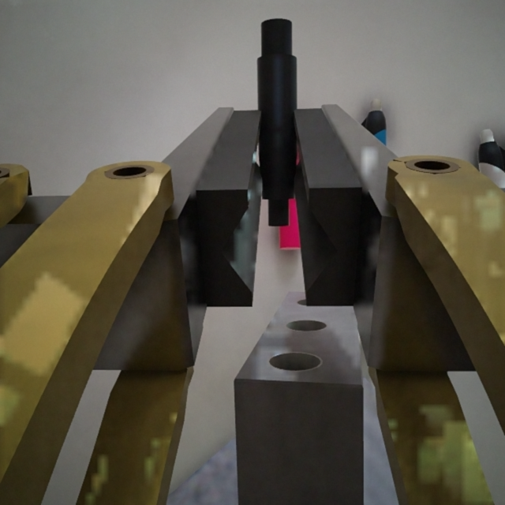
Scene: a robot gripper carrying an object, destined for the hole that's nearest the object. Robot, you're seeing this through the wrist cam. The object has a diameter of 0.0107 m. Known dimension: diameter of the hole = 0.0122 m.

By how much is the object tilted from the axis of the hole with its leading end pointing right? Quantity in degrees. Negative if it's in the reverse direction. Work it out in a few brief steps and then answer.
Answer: Leading end at (278, 225)
50 mm back along its center line: (276, 39)
If it were straight, that would be at (274, 41)
The difference has a component of 2.6 px right
At about 3.71 px/mm, that's 2.6 / 3.71 = 0.7 mm
Its back end leans asin(0.7 / 50) = 1° that way, so its leading end points left
=> -1
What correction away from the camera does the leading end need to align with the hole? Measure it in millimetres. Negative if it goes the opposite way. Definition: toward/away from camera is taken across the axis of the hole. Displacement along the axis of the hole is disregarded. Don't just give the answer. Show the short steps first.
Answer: Leading end at (278, 225), hole at (306, 325)
Gap along the axis ≈ 31.1 mm
Pushed straight in, it lands at (281, 332)
Its miss has a component of 6.4 px closer to the camera
Scale that way ≈ 0.94 px/mm
Offset = 6.4 / 0.94 = 6.8 mm
=> +6.8
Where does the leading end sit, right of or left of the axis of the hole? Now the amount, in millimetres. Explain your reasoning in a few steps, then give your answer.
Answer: Leading end at (278, 225), hole at (306, 325)
Gap along the axis ≈ 31.1 mm
Pushed straight in, it lands at (281, 332)
Its miss has a component of 25.1 px left
Scale that way ≈ 3.36 px/mm
Offset = 25.1 / 3.36 = 7.5 mm
=> left, 7.5 mm
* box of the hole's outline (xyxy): [286, 320, 326, 331]
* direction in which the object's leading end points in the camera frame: [0.02, 0.99, 0.15]
